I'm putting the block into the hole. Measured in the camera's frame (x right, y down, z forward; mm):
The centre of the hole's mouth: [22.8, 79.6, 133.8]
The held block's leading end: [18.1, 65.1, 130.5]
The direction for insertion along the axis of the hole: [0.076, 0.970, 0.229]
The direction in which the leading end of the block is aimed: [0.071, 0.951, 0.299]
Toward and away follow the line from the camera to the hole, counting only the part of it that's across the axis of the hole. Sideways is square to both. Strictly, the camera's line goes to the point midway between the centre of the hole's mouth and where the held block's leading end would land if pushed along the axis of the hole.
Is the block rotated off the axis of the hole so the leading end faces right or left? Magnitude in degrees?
left, 1°
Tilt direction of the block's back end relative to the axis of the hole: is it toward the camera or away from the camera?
toward
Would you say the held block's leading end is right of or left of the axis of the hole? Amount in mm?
left, 3.6 mm
